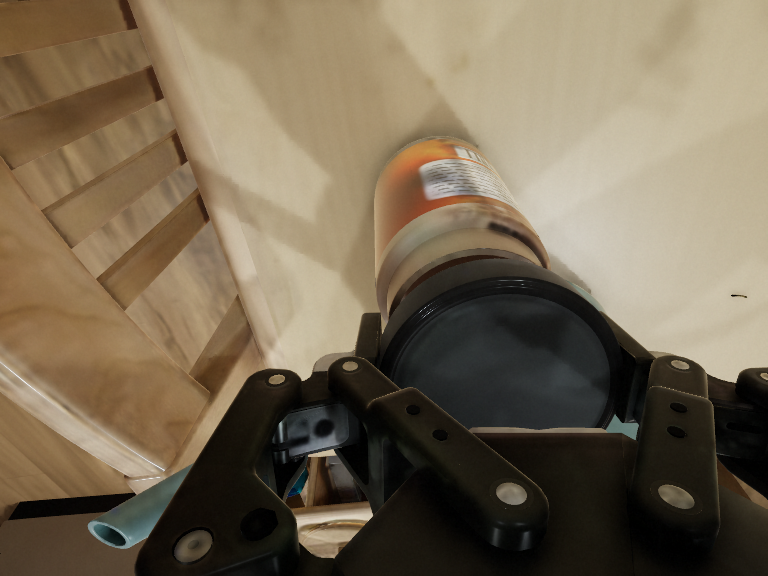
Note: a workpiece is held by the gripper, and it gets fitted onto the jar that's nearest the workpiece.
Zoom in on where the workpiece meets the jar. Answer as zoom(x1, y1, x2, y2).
zoom(290, 100, 710, 520)
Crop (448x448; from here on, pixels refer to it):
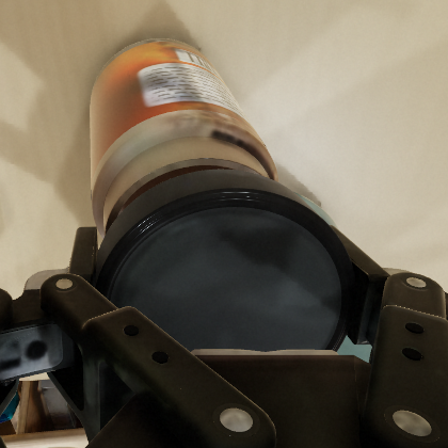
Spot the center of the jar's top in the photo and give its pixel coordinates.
[194, 236]
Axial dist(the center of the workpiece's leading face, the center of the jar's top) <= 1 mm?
No
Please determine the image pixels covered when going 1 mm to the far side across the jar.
2.1
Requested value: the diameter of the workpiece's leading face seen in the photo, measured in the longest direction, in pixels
239 px
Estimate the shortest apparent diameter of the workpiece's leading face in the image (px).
205 px
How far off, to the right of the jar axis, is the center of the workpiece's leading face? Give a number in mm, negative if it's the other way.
1
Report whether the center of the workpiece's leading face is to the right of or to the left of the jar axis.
Right
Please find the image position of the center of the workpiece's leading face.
[210, 281]
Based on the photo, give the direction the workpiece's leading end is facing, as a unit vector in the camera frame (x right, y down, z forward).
[0.01, -0.35, 0.94]
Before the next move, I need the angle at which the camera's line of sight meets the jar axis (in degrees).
41 degrees
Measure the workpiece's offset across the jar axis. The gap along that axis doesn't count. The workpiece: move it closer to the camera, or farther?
Farther
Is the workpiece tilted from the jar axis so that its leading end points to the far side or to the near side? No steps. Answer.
Far side
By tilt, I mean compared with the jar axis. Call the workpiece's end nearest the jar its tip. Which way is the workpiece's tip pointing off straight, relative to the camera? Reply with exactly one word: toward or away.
away
